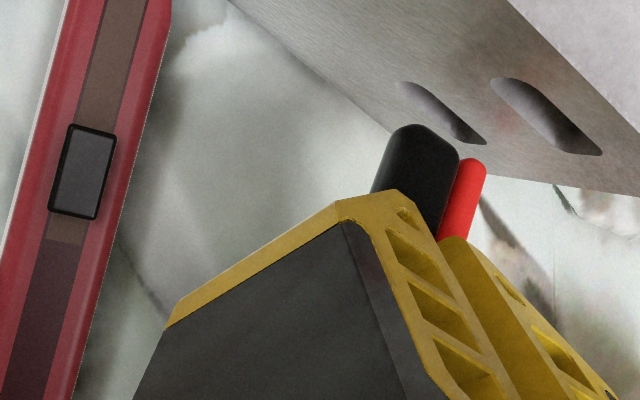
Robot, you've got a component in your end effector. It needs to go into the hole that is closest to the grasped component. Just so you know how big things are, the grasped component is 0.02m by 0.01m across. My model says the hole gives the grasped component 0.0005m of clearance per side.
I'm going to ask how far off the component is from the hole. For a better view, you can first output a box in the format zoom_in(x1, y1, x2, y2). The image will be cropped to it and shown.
zoom_in(350, 70, 540, 260)
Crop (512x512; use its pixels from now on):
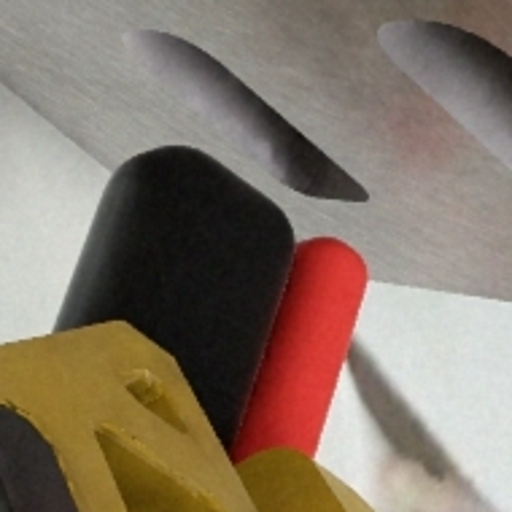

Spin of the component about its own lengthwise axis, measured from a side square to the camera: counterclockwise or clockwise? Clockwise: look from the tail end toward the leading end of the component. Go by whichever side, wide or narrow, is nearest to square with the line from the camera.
clockwise

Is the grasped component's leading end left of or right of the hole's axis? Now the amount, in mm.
4 mm right

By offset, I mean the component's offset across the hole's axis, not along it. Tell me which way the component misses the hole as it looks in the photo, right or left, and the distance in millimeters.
Right, 4 millimeters

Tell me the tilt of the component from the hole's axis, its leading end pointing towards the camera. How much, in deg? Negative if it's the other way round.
-13

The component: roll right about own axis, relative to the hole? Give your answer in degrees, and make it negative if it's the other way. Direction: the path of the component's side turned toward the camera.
0

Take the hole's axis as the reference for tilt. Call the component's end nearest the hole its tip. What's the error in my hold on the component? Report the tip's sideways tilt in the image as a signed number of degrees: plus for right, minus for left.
-12°
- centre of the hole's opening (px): (242, 117)
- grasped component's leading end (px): (247, 203)
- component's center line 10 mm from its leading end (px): (207, 325)
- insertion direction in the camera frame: [0.54, -0.84, 0.13]
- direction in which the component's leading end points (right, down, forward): [0.34, -0.87, 0.36]
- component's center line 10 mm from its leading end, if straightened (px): (174, 321)
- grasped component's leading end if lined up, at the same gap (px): (202, 180)
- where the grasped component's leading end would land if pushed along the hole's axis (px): (287, 140)
